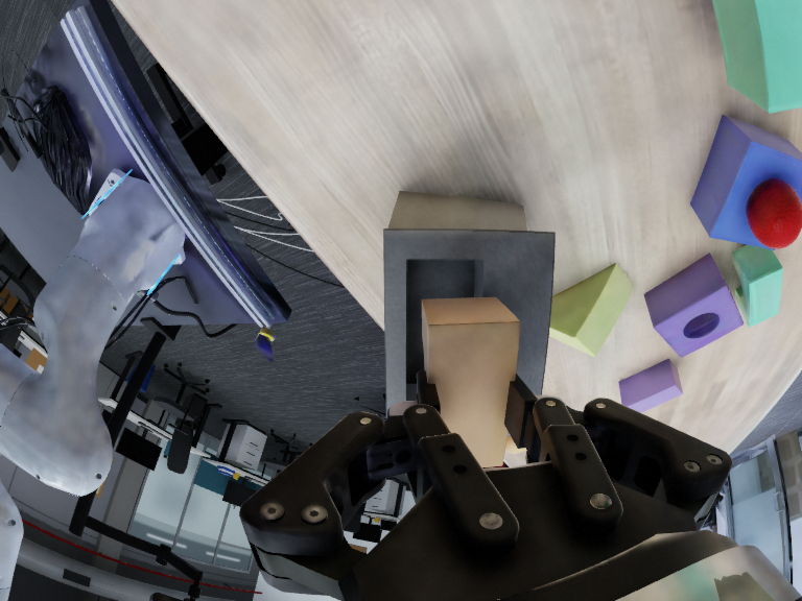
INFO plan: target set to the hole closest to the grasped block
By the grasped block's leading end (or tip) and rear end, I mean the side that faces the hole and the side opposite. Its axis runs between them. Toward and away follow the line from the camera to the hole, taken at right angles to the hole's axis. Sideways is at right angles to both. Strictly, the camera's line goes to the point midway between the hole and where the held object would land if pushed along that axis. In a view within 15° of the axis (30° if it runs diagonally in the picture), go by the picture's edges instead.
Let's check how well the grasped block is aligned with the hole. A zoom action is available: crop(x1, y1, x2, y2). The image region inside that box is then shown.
crop(300, 170, 630, 500)
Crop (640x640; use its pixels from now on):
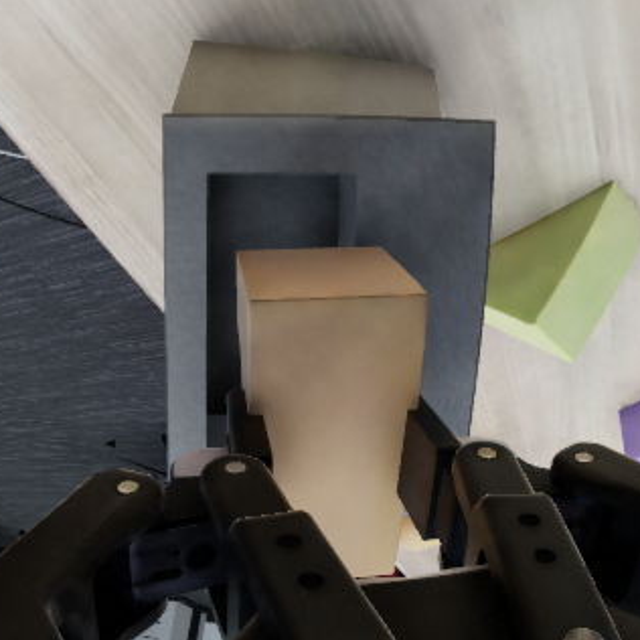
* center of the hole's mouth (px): (279, 317)
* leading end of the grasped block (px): (305, 381)
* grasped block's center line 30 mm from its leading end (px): (324, 438)
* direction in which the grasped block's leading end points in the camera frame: [-0.01, -0.27, 0.96]
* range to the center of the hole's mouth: 18.8 cm
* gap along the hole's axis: 4.5 mm
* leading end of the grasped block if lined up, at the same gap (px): (281, 322)
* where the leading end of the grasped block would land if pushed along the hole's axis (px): (302, 375)
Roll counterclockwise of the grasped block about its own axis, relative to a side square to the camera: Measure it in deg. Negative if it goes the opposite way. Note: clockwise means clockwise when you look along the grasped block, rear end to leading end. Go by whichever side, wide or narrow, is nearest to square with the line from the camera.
-19
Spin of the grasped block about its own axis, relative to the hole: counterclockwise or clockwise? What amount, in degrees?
counterclockwise, 1 deg
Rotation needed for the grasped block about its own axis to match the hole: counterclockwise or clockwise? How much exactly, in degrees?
clockwise, 1 deg
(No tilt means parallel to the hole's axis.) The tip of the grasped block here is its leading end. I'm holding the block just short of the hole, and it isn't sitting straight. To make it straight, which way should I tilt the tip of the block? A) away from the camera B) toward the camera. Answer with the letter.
A
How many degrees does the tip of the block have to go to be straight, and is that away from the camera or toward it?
5°, away from the camera
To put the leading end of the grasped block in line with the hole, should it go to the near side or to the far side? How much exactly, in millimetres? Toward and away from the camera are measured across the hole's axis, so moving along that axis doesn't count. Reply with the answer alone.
near side, 18.1 mm
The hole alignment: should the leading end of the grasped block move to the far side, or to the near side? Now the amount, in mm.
near side, 18.1 mm
